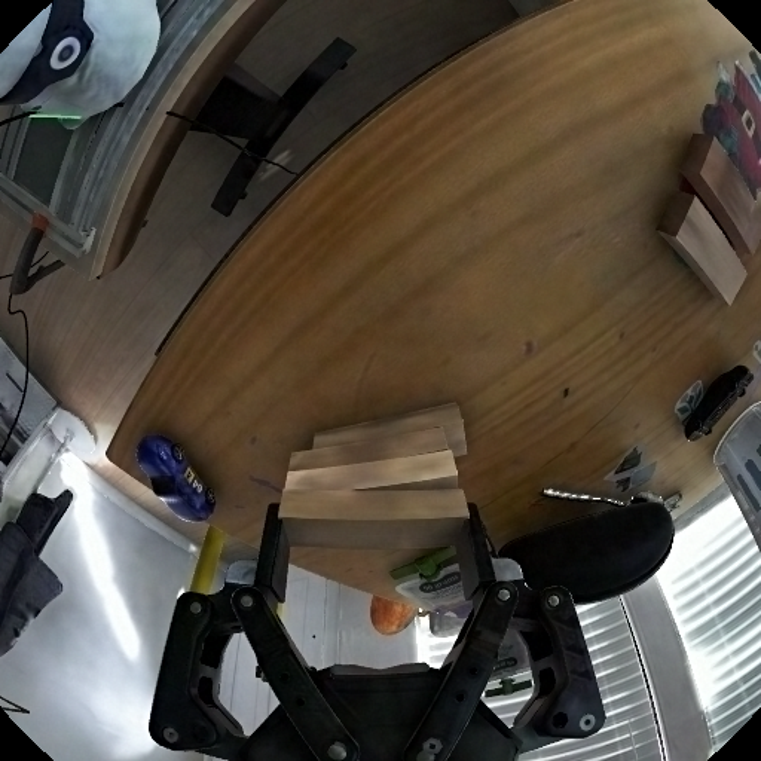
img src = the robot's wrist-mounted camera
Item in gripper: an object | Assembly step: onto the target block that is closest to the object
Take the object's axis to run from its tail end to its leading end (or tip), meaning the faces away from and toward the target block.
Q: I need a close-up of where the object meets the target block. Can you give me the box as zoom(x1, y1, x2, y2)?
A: zoom(240, 370, 560, 690)
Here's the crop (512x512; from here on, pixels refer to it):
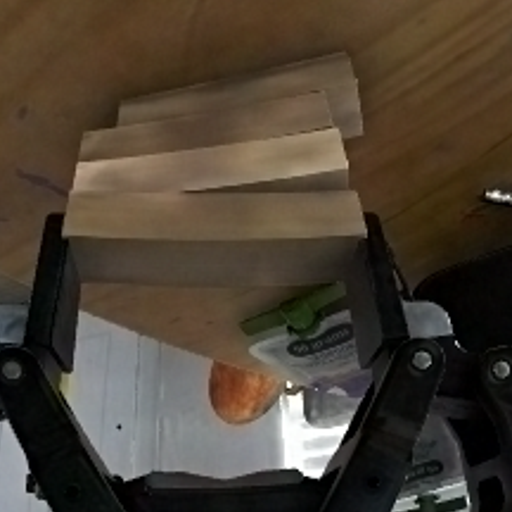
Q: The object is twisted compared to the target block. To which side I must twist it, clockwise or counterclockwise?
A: Counterclockwise
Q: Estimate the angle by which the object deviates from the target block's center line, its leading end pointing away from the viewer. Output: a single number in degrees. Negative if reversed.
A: 2
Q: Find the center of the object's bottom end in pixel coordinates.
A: [213, 220]
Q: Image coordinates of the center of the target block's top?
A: [212, 215]
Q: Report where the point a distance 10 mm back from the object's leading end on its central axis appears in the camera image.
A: [214, 251]
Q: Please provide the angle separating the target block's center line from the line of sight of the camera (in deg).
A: 56°
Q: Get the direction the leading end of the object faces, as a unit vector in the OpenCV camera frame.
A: [-0.04, -0.55, 0.83]
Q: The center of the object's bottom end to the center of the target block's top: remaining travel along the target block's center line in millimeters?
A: 1.9 mm
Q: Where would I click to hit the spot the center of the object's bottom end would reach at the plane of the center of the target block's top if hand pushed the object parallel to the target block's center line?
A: [213, 214]
